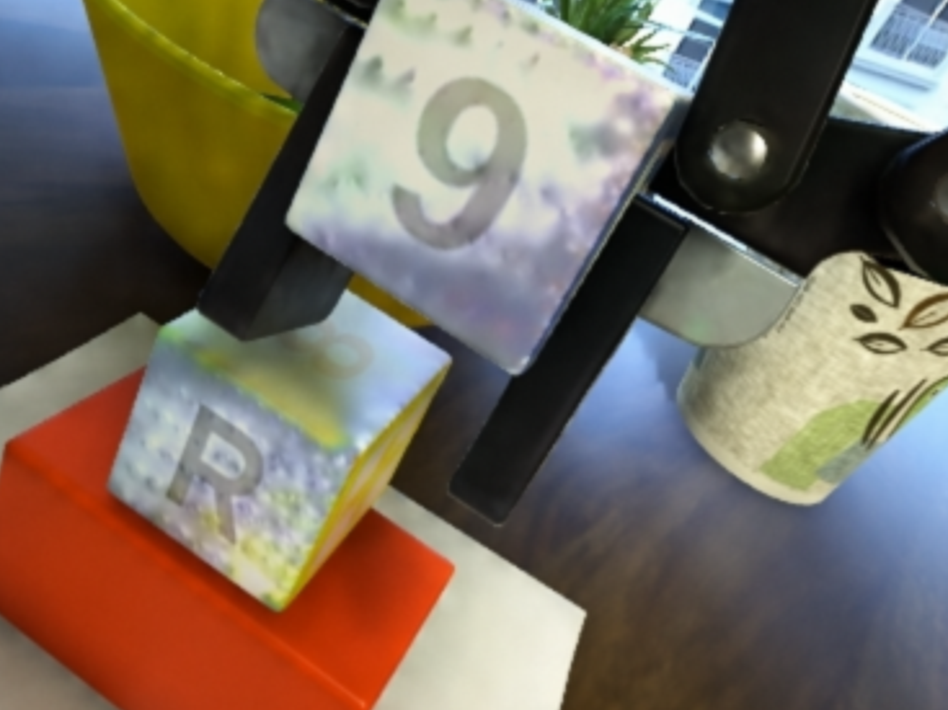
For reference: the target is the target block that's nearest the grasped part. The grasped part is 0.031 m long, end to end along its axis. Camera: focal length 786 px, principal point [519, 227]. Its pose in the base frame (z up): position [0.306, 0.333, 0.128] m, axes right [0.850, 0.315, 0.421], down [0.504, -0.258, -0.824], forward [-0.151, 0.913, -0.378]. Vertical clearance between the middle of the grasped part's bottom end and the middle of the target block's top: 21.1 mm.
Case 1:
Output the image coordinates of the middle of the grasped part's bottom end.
[451, 273]

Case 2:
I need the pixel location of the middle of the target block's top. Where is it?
[322, 341]

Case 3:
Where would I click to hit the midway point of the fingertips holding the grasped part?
[375, 402]

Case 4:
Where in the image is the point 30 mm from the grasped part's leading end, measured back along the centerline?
[572, 39]

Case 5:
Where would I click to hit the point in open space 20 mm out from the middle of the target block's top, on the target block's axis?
[374, 217]

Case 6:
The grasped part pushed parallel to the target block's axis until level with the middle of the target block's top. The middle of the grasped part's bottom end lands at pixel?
[386, 406]

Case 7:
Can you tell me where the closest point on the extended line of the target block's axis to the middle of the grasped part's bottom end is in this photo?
[378, 210]

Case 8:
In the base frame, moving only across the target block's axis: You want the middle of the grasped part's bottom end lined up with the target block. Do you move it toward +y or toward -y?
+y

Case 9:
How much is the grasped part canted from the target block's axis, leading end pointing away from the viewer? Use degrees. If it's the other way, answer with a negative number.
-6

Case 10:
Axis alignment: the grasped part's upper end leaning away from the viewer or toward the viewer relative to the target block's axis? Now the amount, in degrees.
away, 6°

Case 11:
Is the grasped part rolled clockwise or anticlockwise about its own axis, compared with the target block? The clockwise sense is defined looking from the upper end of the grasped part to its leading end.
clockwise

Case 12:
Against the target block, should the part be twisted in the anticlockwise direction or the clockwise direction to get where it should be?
anticlockwise

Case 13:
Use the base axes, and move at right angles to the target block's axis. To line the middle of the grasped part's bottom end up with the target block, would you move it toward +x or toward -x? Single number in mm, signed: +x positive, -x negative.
-12.8

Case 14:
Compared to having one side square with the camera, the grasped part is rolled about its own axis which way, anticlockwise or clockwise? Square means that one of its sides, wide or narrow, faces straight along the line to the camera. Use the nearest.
clockwise

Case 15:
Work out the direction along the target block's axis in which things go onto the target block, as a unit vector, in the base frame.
[0.00, 0.00, -1.00]

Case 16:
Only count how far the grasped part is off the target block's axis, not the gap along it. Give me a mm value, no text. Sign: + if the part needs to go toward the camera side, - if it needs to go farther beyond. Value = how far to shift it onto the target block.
-7.5

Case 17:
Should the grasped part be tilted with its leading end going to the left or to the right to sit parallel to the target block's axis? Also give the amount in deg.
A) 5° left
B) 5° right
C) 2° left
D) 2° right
D

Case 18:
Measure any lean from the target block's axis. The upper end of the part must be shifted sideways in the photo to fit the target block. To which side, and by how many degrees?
Left, 2°

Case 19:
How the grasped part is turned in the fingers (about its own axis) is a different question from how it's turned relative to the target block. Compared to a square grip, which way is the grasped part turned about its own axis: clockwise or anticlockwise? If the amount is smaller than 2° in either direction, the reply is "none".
none
